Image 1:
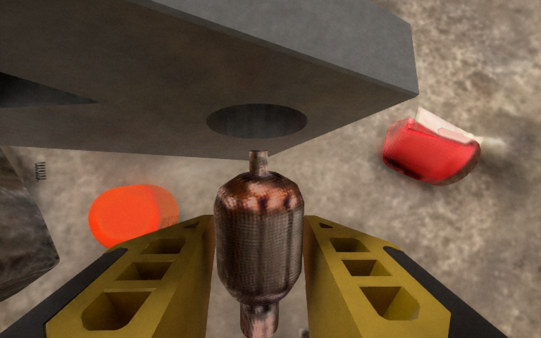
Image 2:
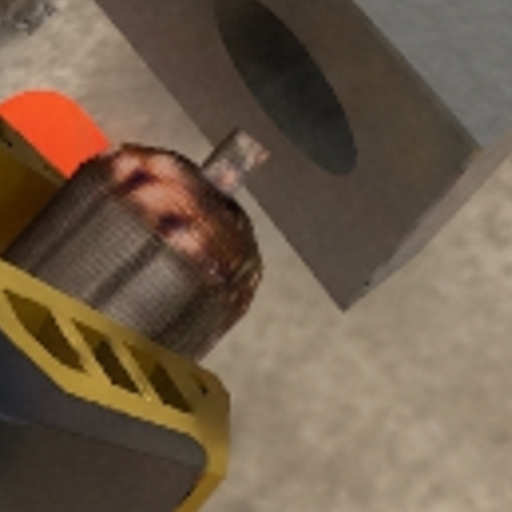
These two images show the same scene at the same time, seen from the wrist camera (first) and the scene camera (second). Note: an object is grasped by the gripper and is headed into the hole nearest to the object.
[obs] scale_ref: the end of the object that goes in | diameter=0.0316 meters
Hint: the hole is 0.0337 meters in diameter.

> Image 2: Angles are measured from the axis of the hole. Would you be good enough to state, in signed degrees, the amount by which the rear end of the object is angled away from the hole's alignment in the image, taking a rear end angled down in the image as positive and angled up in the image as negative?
+12°
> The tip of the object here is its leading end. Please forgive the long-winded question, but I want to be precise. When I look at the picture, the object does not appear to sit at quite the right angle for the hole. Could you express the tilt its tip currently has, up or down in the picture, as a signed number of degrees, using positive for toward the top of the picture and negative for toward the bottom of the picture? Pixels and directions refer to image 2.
+12°
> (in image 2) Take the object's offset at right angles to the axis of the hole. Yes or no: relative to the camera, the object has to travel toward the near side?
Yes
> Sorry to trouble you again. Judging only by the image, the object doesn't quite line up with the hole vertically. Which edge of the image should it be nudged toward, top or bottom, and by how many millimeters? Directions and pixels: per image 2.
Top, 4 mm
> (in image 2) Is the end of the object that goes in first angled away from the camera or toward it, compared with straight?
toward
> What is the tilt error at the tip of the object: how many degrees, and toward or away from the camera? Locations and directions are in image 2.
16° toward the camera
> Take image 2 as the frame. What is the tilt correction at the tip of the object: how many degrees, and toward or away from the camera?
16° away from the camera
